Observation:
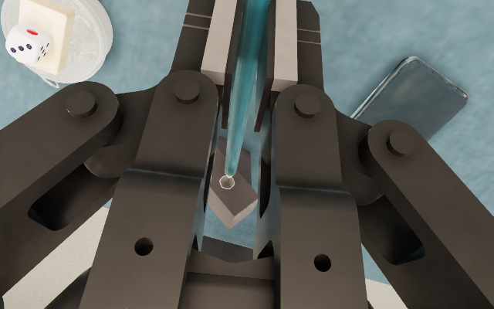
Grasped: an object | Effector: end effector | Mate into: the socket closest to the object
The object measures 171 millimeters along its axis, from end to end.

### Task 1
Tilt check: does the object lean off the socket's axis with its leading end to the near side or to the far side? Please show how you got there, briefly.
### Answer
If it were straight, the object would be seen about 27° from end-on
It's seen about 18° from end-on
Its back end leans 27 - 18 = 9° to the near side, so its leading end points to the far side
Answer: far side
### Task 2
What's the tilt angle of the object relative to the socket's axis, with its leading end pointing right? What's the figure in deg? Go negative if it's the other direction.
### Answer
2
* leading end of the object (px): (229, 178)
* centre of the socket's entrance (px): (227, 182)
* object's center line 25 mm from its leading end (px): (231, 165)
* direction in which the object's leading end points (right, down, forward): [-0.10, 0.37, 0.92]
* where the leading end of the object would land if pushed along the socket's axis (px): (227, 182)
